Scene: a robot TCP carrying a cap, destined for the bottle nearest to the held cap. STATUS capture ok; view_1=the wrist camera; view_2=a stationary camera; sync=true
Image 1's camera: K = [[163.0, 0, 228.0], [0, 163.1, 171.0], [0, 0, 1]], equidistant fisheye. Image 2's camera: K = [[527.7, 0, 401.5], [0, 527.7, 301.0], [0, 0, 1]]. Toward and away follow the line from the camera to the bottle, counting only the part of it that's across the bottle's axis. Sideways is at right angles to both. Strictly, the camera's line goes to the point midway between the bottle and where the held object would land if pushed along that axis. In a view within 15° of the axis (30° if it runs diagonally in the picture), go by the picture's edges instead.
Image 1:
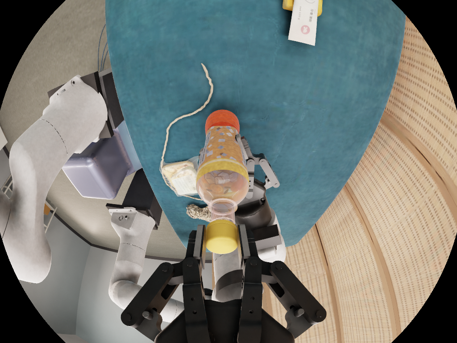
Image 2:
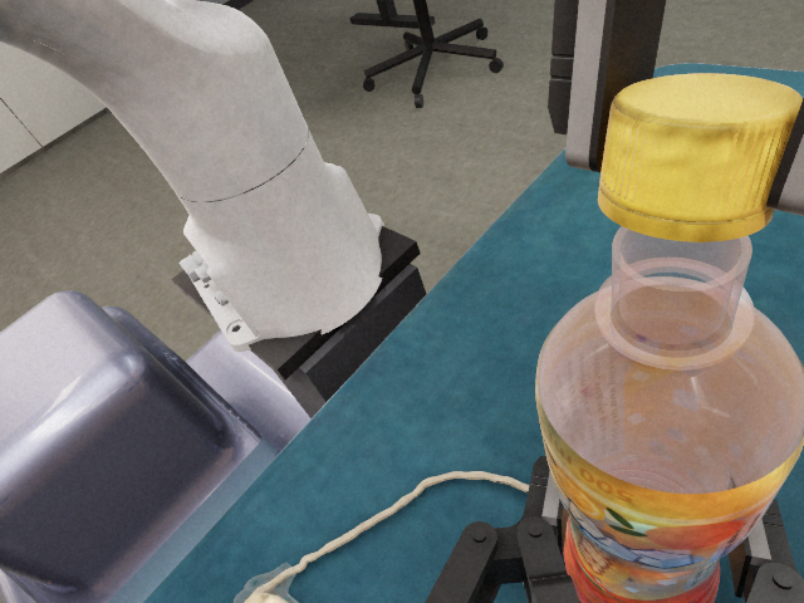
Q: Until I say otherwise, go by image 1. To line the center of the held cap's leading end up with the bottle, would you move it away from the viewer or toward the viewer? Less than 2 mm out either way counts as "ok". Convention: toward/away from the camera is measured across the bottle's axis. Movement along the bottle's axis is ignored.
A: Away

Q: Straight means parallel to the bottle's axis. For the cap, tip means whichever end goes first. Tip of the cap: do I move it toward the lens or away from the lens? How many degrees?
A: Toward the lens, 14°

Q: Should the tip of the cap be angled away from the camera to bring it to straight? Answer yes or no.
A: no

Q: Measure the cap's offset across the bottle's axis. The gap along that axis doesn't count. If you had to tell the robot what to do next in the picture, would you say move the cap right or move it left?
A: I'd say move it right.

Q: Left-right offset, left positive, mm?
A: 2 mm
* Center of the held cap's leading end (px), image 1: [221, 229]
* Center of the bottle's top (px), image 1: [223, 223]
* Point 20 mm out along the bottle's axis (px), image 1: [223, 241]
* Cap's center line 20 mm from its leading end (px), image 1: [221, 246]
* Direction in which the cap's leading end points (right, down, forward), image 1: [-0.03, -0.50, 0.86]
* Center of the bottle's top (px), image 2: [678, 245]
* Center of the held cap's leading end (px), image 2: [680, 201]
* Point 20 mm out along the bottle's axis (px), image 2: [691, 162]
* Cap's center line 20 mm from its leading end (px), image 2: [704, 96]
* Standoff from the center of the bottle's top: 9 mm
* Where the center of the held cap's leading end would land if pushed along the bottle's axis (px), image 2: [676, 234]
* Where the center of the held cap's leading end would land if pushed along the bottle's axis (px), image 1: [221, 222]
